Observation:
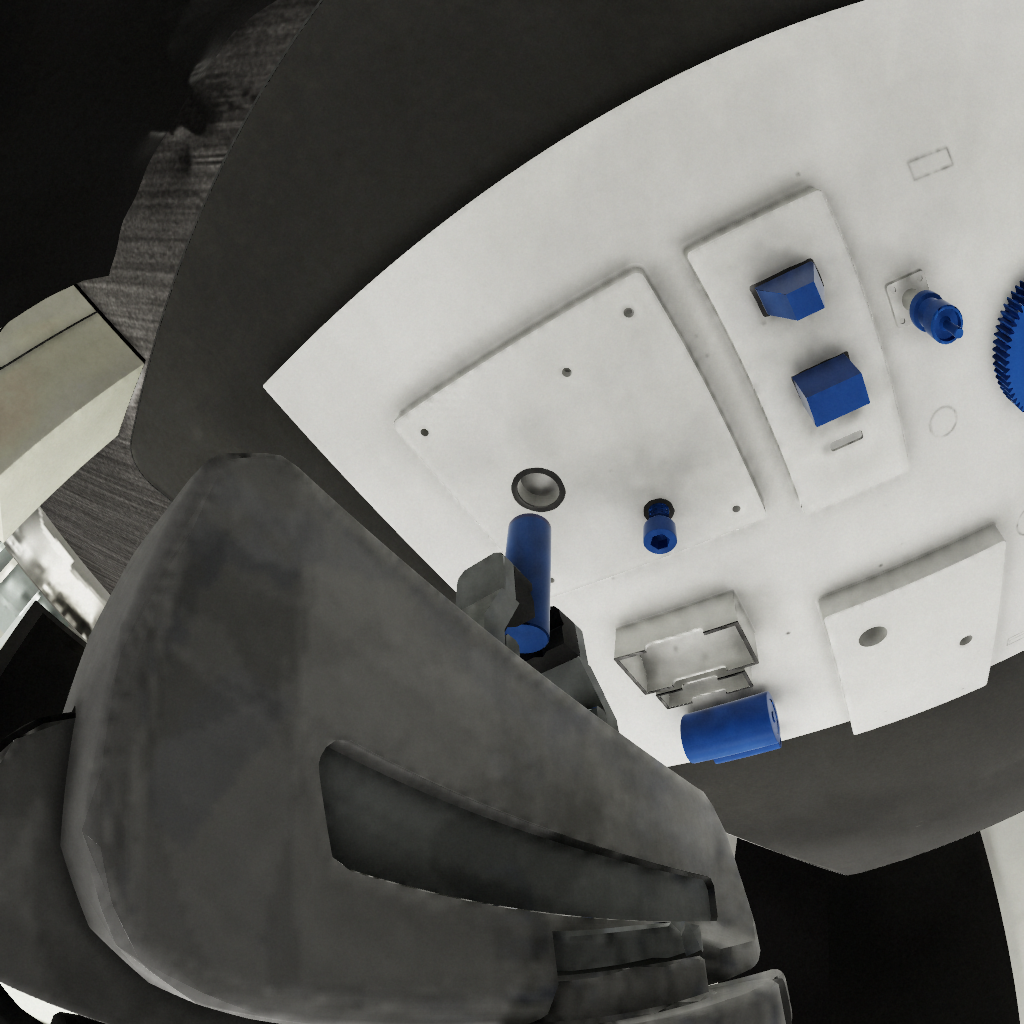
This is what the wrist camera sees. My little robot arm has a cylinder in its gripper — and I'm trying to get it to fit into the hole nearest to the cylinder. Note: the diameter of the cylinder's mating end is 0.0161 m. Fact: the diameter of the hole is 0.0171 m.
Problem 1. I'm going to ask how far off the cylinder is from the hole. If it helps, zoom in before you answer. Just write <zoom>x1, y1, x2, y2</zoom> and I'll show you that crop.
<zoom>400, 420, 640, 660</zoom>
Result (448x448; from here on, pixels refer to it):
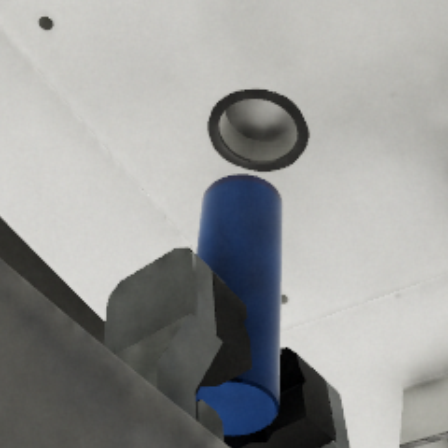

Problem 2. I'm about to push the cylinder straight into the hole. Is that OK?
No. Tilt the cylinder's back end 7° left, pivoting on its leading end. Shift the cylinder 0.0018 m to the near side. Then push it straight in.
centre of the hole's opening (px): (257, 132)
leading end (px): (242, 203)
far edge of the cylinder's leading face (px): (235, 232)
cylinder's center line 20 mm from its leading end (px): (239, 276)
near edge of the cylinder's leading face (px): (249, 172)
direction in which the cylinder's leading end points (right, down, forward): [0.06, -0.64, 0.77]
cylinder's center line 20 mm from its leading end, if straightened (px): (225, 273)
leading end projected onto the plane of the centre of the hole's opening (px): (257, 138)
